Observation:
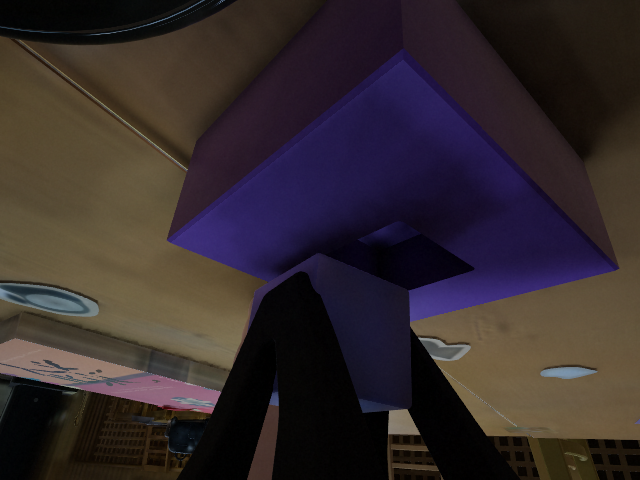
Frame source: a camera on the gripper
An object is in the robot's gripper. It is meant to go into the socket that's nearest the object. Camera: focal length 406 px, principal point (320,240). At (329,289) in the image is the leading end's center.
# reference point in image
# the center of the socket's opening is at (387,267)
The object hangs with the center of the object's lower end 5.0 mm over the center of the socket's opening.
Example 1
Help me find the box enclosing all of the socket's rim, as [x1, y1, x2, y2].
[302, 219, 476, 299]

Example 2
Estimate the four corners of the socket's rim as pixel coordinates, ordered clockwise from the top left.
(302,265), (400,219), (476,269), (379,299)

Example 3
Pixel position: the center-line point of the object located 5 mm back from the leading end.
(327,307)

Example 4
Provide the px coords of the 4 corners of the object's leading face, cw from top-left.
(253,288), (318,249), (411,289), (337,316)

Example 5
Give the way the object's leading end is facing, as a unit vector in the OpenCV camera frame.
[0.09, -0.86, 0.50]

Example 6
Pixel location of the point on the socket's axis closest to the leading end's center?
(387,285)

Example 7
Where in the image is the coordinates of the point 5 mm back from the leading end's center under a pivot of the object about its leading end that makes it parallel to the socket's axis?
(328,307)

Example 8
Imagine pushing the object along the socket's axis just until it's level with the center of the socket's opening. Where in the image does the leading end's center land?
(330,271)

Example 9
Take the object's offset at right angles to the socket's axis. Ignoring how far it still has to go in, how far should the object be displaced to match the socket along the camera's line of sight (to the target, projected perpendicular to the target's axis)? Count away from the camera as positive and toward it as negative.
-3 mm

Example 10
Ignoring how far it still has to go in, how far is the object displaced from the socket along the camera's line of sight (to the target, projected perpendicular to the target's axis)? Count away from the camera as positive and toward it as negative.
+3 mm

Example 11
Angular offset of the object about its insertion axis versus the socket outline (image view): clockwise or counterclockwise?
counterclockwise

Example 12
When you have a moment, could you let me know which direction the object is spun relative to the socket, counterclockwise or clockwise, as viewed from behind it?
Counterclockwise

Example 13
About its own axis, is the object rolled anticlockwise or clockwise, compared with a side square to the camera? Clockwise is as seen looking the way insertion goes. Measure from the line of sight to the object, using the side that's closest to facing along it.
Clockwise

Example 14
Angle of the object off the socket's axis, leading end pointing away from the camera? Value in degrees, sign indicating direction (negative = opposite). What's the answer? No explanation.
0

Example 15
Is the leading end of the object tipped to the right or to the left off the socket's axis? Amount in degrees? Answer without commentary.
Right, 1°
